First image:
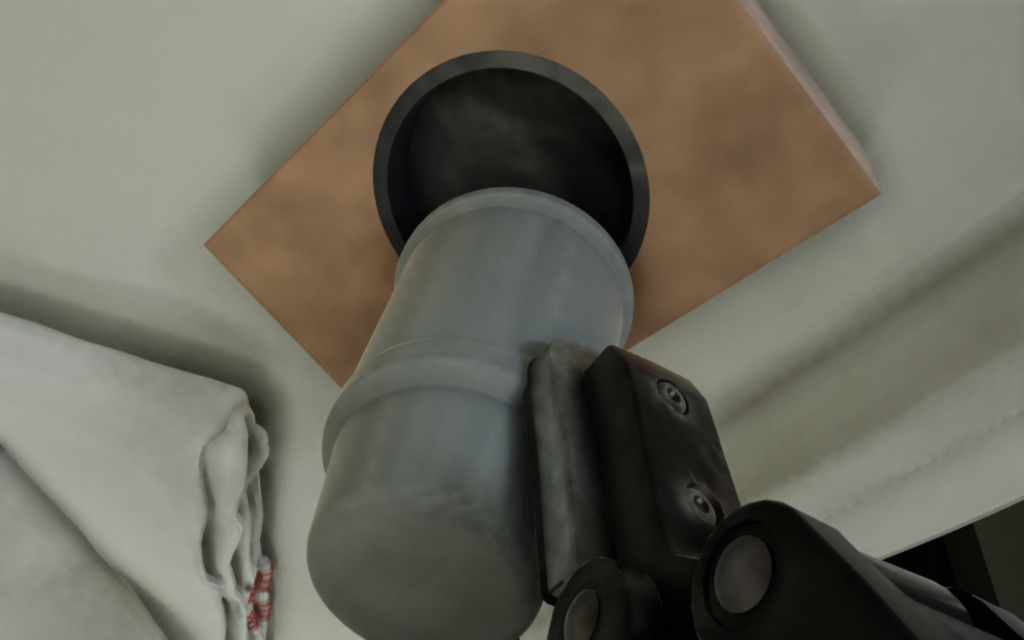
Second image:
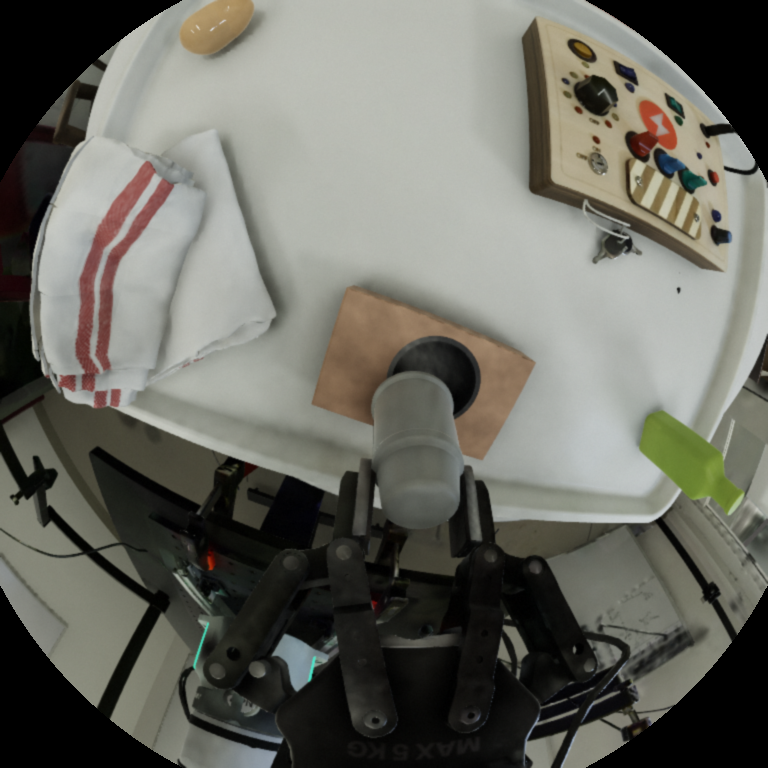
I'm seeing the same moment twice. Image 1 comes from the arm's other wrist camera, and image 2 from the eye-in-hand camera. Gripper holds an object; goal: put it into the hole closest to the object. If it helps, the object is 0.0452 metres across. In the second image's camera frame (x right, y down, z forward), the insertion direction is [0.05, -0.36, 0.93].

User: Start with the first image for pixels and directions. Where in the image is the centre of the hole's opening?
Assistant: [505, 198]
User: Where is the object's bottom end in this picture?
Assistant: [513, 297]
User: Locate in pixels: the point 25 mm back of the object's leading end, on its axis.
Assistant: [490, 370]
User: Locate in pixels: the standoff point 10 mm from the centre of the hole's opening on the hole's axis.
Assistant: [491, 216]
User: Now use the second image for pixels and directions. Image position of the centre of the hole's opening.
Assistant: [434, 382]
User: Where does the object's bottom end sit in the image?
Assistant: [412, 407]
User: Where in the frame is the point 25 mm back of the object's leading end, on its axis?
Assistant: [414, 434]
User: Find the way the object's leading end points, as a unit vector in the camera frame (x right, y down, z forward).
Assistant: [0.03, -0.47, 0.88]
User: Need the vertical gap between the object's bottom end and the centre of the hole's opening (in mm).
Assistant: 8.9
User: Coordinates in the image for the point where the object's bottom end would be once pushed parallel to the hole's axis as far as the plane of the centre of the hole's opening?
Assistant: [411, 400]
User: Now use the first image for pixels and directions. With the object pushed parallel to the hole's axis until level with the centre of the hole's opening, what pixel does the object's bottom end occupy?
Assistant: [525, 277]
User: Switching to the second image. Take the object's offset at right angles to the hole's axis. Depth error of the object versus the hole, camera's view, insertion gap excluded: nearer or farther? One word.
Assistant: farther
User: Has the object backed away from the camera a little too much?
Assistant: Yes
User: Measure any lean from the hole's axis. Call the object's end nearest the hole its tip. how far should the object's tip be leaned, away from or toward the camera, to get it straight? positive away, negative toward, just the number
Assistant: +7°
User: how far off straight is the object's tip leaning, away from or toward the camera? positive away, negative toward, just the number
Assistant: -7°
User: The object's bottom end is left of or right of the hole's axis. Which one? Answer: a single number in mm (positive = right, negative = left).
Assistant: -14.6
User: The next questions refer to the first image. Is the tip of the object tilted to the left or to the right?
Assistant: The tip is tilted to the left.
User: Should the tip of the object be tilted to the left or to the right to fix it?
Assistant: The tip should be tilted to the right.
